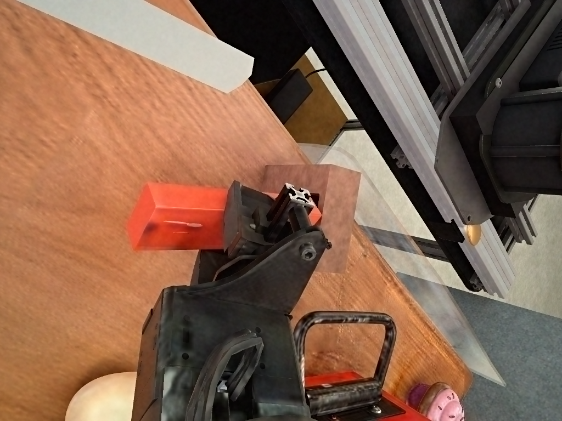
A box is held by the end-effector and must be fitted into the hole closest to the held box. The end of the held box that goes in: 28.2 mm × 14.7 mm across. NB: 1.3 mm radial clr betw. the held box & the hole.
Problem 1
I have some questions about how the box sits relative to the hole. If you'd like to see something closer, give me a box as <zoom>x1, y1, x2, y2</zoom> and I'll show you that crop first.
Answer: <zoom>120, 100, 350, 330</zoom>
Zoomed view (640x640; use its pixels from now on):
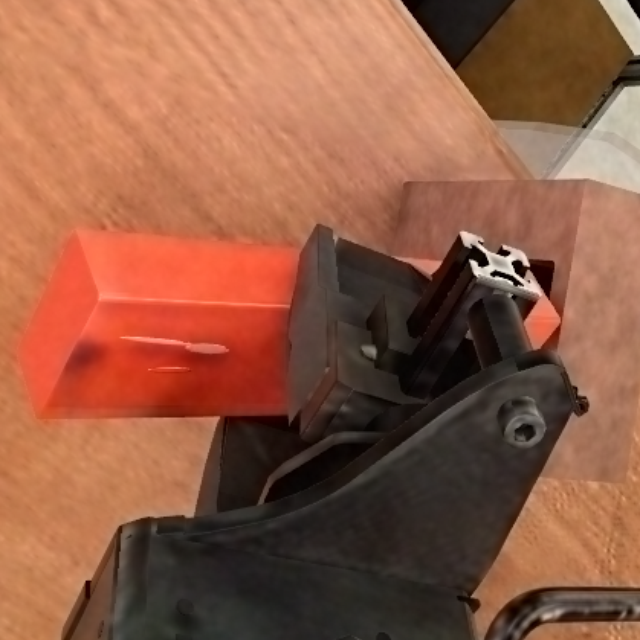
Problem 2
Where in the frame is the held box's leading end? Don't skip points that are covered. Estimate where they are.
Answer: (510, 341)
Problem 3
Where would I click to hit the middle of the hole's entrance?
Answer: (514, 333)
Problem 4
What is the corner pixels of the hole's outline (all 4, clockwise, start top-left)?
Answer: (501, 256), (555, 260), (529, 415), (476, 402)
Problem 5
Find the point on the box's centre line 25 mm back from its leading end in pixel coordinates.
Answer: (414, 337)
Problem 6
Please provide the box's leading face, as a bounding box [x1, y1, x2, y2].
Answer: [458, 267, 566, 413]
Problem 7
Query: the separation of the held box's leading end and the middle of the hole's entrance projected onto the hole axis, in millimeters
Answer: 3
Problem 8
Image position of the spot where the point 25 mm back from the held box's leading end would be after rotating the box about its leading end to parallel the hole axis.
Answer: (407, 324)
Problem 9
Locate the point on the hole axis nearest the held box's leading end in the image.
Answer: (505, 331)
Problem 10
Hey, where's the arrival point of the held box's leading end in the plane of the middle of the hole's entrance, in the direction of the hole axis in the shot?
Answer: (519, 343)
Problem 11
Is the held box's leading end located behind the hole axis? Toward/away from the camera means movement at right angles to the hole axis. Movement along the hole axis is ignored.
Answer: no
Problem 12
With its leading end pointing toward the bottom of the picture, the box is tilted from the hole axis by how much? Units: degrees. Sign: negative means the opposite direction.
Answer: -5.0
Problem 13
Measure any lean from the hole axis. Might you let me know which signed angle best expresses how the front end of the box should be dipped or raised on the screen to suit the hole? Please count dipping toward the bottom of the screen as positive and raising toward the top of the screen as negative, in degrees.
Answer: +5.0°
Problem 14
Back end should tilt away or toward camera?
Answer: away
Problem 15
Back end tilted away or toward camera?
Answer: toward
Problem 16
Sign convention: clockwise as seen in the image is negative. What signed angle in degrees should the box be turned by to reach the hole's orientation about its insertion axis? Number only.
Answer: 41.6
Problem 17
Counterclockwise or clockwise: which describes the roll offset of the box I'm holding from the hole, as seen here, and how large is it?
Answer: Clockwise, 41.6°.
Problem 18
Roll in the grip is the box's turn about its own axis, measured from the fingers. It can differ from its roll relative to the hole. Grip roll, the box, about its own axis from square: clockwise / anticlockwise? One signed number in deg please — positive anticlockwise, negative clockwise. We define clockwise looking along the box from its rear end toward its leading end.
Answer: -5.5
